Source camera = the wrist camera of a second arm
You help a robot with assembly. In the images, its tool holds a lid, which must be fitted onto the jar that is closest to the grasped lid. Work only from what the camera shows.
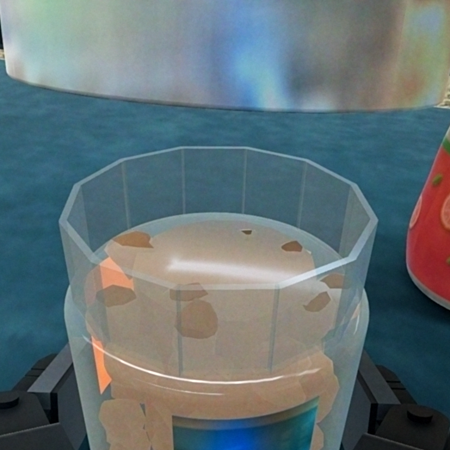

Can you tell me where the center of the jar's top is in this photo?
(220, 199)

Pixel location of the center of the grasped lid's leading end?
(227, 80)

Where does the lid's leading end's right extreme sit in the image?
(430, 93)

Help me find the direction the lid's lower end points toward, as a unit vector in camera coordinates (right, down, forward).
[-0.06, 0.90, 0.44]

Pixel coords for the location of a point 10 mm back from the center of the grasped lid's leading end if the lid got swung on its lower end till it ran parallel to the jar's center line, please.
(230, 13)

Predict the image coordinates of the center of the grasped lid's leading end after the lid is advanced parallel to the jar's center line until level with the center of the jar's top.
(223, 209)

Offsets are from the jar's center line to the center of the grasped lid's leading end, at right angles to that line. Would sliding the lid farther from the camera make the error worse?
No

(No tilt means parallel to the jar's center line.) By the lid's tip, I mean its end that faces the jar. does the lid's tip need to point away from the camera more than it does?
yes

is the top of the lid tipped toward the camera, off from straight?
no

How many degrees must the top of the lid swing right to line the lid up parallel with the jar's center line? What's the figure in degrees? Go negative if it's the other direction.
-1

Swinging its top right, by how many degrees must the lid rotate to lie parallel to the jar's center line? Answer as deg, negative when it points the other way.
-1
